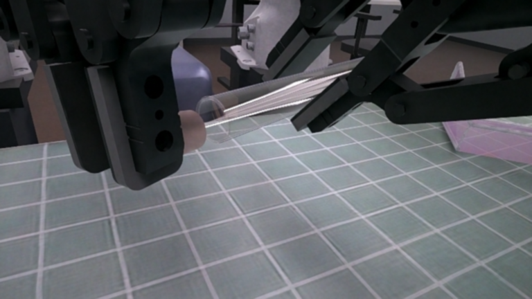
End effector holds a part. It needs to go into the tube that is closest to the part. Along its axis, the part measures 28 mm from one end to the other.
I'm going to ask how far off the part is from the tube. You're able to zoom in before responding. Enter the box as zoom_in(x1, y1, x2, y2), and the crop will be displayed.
zoom_in(150, 60, 250, 160)
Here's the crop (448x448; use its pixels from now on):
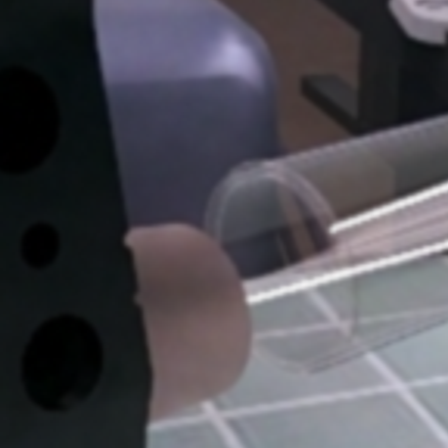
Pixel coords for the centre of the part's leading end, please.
(198, 309)
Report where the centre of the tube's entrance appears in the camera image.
(273, 273)
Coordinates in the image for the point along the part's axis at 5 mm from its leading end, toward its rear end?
(152, 321)
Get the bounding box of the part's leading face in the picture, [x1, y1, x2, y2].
[144, 222, 256, 395]
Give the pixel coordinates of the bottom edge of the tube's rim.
(304, 364)
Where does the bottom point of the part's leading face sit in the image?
(224, 394)
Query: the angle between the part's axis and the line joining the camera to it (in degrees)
54.5 degrees
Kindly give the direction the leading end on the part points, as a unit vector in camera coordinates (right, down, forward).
[0.66, -0.25, 0.71]
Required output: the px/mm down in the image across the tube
11.5
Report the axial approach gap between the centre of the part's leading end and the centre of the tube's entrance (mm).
4.9 mm
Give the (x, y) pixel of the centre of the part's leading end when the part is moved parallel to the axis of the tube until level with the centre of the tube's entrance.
(242, 295)
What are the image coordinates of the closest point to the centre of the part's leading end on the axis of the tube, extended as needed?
(229, 287)
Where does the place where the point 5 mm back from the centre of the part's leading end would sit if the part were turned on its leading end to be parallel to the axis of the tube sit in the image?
(152, 324)
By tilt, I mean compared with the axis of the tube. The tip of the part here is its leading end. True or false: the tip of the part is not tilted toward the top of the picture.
True
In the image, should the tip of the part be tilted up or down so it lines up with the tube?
up
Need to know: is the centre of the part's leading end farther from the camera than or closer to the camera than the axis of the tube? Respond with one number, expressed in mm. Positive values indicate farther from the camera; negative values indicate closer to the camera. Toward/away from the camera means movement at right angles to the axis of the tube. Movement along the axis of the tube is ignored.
5.4
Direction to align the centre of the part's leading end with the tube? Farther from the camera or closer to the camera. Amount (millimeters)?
closer, 5.4 mm
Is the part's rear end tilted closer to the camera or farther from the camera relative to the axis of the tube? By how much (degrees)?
closer, 1.1 degrees
